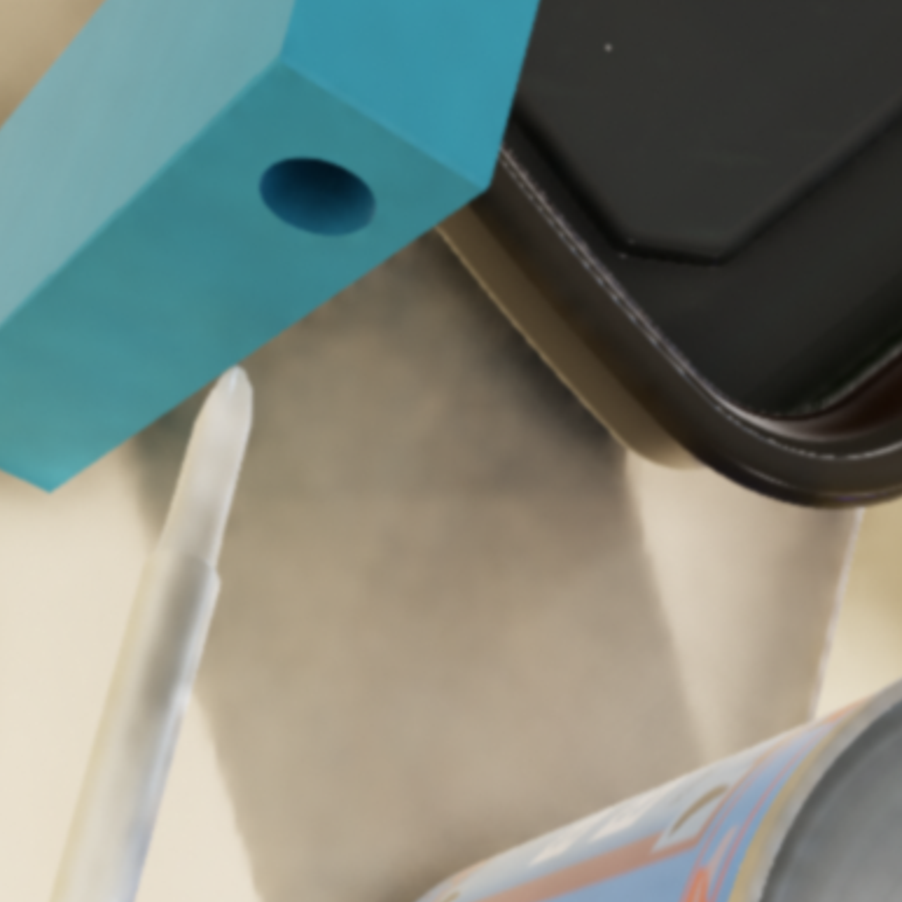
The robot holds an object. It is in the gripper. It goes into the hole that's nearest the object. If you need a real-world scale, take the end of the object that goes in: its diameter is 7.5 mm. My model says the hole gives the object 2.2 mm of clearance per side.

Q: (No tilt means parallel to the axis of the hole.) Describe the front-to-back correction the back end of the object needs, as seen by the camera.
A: Leaning away from the camera

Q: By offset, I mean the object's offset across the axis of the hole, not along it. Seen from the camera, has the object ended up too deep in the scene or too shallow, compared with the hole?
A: Too shallow

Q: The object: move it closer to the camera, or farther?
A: Farther

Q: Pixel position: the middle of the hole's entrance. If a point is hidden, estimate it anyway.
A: (317, 197)

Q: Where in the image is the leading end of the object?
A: (237, 369)

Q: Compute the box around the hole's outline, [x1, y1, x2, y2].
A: [259, 157, 375, 235]

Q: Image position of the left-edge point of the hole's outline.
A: (259, 180)

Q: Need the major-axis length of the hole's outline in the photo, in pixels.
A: 119

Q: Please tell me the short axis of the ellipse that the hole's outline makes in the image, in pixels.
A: 72

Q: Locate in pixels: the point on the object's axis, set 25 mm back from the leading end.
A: (174, 599)

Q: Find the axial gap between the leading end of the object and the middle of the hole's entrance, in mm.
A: 20.7
